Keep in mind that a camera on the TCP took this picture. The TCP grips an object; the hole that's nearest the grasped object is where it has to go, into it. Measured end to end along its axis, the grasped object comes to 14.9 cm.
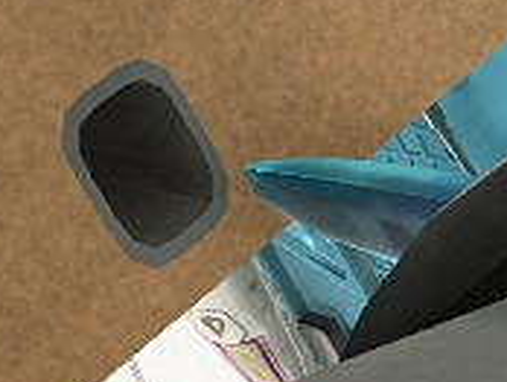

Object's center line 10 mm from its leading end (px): (330, 199)
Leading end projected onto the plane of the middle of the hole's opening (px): (231, 177)

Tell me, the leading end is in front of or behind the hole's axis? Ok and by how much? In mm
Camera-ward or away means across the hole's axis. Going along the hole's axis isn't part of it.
Behind, 7.7 mm

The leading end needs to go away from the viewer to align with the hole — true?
No
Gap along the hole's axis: 3.8 mm
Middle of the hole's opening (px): (148, 164)
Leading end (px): (257, 182)
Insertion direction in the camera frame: [-0.57, -0.10, 0.81]
